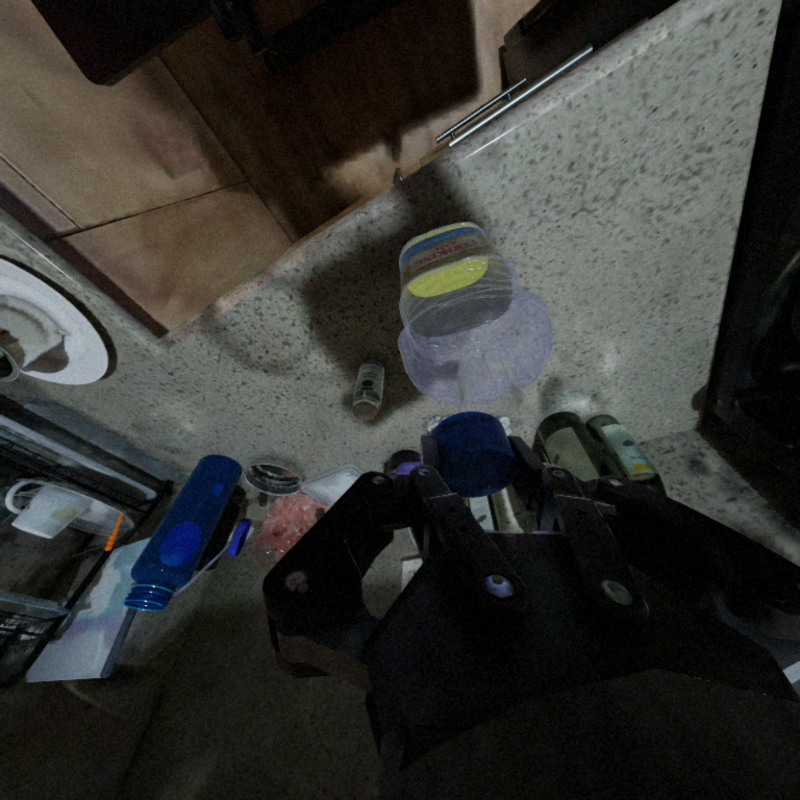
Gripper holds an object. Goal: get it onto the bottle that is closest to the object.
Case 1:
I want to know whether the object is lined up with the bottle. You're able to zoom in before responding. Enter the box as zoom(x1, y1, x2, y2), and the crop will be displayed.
zoom(370, 300, 580, 510)
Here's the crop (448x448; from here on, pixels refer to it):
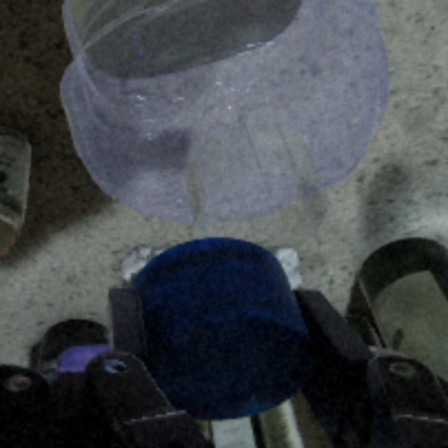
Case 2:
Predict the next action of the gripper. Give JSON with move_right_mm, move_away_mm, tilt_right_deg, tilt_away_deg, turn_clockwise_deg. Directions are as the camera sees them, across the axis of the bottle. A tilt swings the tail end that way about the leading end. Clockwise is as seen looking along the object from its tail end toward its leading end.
{"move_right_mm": 18.8, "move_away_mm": -6.3, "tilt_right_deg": -2, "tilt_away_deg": 0, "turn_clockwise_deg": 0}
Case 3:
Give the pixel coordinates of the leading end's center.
(206, 290)
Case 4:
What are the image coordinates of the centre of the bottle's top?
(262, 219)
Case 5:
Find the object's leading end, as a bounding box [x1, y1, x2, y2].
[128, 234, 285, 338]
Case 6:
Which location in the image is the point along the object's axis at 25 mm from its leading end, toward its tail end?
(224, 370)
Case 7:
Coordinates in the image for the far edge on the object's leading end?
(220, 335)
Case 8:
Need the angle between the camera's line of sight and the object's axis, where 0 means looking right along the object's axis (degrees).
50 deg
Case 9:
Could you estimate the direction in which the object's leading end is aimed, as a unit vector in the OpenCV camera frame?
[-0.01, -0.67, 0.75]
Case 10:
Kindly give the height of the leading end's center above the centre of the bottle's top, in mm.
14.9 mm
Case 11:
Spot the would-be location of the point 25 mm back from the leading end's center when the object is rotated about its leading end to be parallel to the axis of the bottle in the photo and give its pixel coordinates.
(221, 370)
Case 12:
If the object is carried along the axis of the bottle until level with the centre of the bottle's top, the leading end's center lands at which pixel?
(198, 251)
